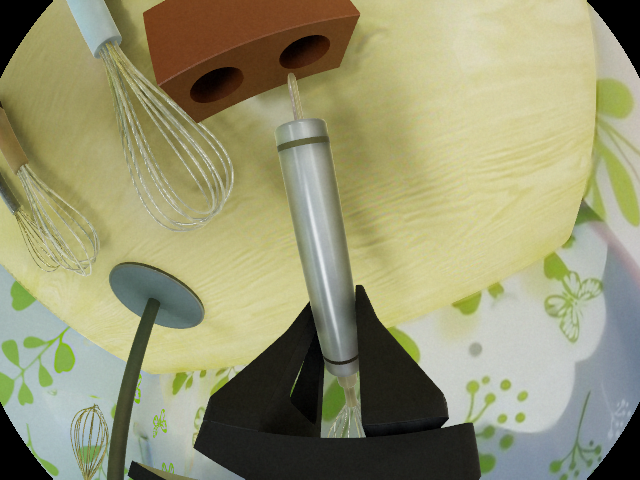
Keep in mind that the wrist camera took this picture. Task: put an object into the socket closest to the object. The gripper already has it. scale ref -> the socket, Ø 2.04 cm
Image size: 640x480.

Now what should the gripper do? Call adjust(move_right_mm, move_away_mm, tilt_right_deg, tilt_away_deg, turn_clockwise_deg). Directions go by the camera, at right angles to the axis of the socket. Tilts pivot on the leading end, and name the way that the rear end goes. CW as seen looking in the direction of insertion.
adjust(8.7, -1.7, 15, -4, 0)
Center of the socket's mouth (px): [305, 52]
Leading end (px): [290, 74]
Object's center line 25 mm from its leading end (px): [301, 135]
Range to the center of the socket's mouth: 10.0 cm
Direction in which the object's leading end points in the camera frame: [-0.18, -0.95, -0.27]
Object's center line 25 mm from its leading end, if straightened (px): [317, 128]
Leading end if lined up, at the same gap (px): [310, 62]
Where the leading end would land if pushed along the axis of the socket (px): [285, 64]
